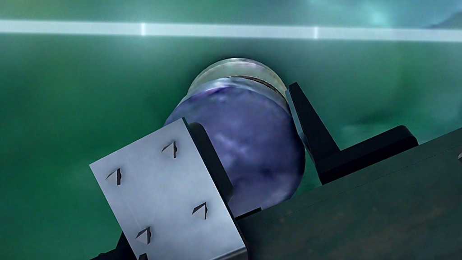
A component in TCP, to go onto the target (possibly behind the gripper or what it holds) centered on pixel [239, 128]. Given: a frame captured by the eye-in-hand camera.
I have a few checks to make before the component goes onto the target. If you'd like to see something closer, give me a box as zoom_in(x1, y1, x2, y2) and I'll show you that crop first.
zoom_in(130, 0, 390, 260)
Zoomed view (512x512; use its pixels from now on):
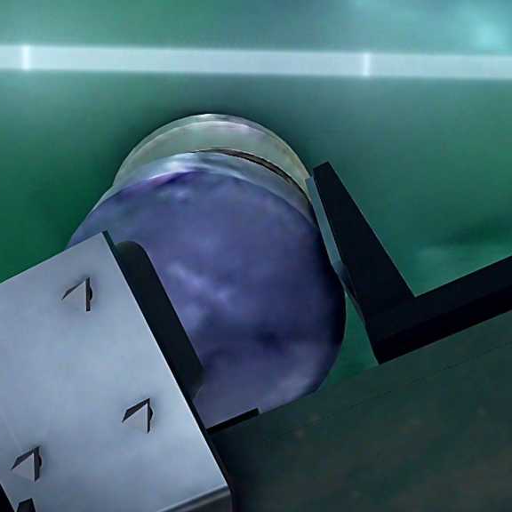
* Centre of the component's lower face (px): x=204, y=282
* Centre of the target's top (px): x=216, y=253
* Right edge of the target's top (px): x=327, y=241
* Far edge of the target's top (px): x=225, y=351
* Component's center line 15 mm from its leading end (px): x=198, y=308
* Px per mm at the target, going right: 3.8
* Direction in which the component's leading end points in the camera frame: [0.08, -0.34, 0.94]
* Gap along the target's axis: 0.0219 m
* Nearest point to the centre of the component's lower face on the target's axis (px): x=220, y=286
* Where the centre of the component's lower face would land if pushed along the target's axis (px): x=201, y=249
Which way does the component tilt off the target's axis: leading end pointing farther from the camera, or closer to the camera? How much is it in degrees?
1.9° farther
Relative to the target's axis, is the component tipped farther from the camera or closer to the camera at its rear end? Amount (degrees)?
1.9° closer
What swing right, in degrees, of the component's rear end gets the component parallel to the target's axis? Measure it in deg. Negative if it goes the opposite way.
6.0
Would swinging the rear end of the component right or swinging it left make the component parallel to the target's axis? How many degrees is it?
6.0° right
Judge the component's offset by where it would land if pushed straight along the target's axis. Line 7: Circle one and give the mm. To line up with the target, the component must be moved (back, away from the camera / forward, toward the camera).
Back, away from the camera, 1.4 mm
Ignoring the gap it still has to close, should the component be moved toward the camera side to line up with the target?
No
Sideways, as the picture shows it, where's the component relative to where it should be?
Too far left
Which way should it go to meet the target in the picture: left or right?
Right
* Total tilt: 6.3°
